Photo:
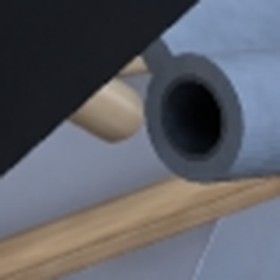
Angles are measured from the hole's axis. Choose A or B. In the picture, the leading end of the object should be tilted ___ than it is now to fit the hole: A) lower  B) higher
B
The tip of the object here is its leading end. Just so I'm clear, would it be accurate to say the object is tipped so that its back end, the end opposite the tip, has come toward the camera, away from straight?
Yes
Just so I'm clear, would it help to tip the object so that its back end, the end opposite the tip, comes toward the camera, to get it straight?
No
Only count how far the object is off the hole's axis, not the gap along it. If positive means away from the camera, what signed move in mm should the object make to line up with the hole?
-7 mm
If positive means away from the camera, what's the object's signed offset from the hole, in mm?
+7 mm
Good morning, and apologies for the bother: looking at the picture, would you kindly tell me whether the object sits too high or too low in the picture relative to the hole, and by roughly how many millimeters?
Too high, by 1 mm
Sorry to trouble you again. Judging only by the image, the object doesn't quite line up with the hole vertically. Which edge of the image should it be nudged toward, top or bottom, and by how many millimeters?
Bottom, 1 mm
